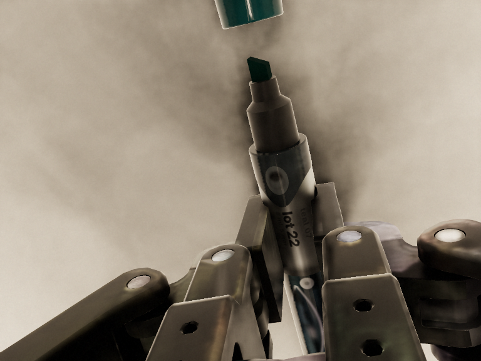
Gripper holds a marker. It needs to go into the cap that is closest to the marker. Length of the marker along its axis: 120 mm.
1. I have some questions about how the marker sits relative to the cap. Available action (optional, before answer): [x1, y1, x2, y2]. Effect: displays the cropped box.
[150, 0, 330, 180]
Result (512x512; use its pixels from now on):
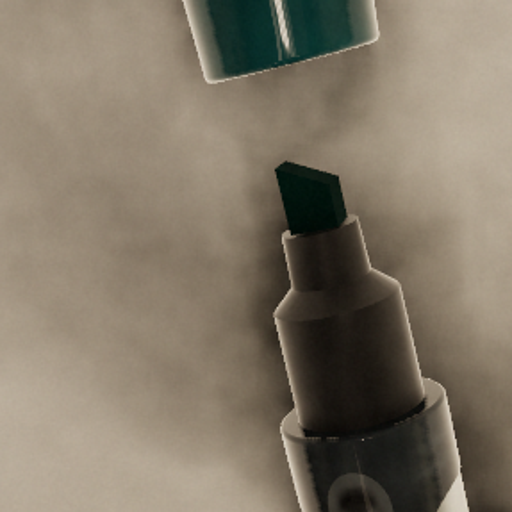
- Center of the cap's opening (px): (292, 62)
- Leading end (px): (295, 161)
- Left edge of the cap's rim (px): (220, 80)
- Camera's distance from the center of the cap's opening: 12.4 cm
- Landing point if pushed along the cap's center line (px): (274, 67)
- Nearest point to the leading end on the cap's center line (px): (312, 152)
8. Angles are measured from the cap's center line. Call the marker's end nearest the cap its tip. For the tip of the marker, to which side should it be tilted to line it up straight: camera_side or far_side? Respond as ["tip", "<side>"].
["tip", "far_side"]
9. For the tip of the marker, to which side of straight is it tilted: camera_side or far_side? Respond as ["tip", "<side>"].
["tip", "camera_side"]
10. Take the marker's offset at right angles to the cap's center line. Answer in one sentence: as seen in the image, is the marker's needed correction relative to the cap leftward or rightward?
Its needed correction is rightward.
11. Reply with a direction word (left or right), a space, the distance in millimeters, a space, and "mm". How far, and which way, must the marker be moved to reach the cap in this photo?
right 1.7 mm
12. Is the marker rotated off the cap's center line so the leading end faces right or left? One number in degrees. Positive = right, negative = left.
-1
